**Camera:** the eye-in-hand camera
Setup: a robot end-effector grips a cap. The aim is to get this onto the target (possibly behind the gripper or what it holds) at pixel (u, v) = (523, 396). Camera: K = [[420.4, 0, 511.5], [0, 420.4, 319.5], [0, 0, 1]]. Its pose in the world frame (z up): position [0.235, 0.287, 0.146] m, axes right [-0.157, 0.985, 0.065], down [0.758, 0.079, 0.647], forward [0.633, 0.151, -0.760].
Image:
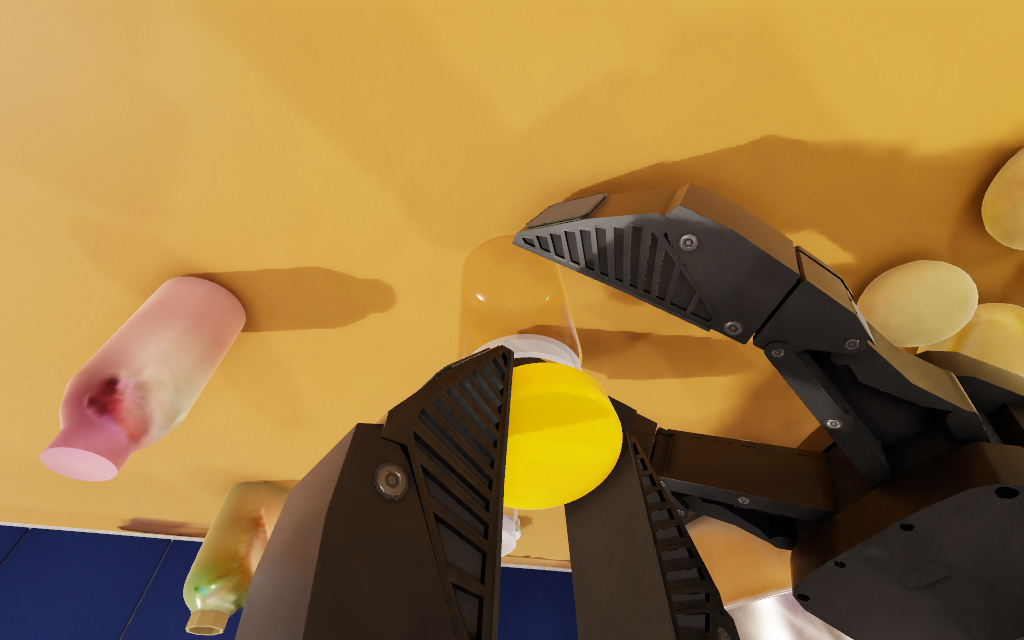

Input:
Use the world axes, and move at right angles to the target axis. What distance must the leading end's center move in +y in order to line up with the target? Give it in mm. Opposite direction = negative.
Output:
-3.3
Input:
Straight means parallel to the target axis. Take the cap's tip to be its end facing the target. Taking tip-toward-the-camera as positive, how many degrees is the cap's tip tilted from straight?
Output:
-13 degrees
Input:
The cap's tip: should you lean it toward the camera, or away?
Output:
toward
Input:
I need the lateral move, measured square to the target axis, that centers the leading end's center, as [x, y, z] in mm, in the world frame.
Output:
[-1.3, -3.3, 0.0]
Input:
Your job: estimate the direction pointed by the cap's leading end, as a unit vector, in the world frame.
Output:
[0.24, -0.01, -0.97]
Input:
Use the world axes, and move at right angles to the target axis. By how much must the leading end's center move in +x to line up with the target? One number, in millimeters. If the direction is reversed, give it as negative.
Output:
-1.3
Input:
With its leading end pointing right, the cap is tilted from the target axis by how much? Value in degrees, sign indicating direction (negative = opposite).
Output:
-4
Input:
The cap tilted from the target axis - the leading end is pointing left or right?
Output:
left
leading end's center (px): (536,424)
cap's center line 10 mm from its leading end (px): (542,449)
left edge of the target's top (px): (460,404)
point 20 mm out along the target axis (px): (529,455)
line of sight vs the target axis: 51 degrees
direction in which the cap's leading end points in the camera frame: [-0.11, -0.45, 0.89]
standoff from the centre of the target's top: 9.1 mm
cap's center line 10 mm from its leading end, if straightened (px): (540,455)
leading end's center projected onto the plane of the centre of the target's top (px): (532,400)
